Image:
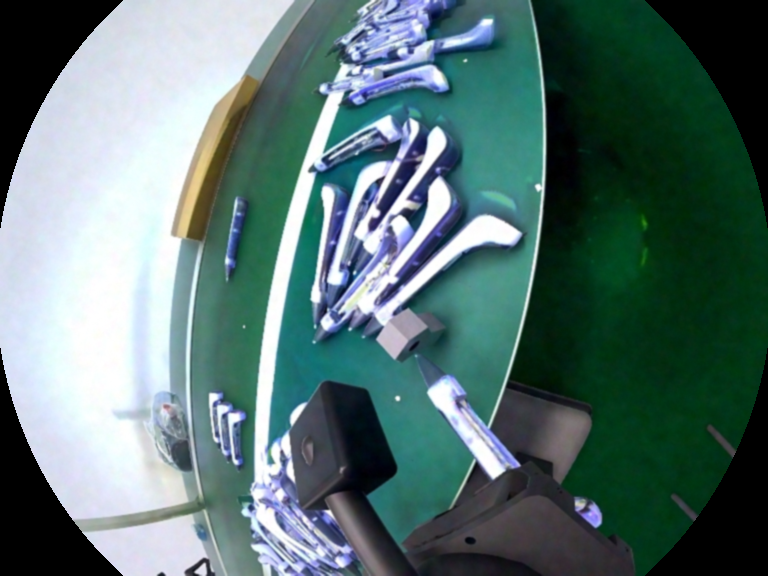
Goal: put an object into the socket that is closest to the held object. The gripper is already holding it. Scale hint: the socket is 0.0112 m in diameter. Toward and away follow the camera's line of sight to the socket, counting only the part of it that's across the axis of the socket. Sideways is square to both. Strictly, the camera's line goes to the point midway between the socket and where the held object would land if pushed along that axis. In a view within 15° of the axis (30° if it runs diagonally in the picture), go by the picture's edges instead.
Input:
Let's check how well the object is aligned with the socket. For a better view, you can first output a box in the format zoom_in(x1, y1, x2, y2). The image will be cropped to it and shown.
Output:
zoom_in(380, 320, 480, 420)
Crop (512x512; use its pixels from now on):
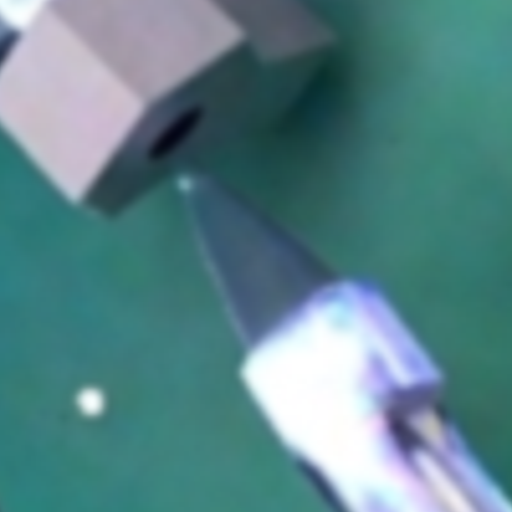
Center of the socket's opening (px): (175, 133)
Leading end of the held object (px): (180, 161)
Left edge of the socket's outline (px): (148, 159)
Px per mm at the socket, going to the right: 6.6
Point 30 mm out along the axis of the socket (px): (313, 273)
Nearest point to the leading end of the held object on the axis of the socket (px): (191, 149)
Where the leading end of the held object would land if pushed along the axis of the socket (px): (164, 144)
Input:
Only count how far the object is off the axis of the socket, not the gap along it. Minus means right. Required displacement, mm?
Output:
-2.5 mm
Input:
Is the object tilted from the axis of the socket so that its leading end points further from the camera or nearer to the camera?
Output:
Further
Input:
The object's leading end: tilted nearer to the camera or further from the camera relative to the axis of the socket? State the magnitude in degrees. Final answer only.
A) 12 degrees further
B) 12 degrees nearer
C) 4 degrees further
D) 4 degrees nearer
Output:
A
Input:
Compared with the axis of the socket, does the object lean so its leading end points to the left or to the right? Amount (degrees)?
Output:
5 degrees right
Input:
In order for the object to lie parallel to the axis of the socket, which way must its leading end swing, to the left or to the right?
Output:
Left
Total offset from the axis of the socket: 0.0025 m
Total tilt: 13 degrees
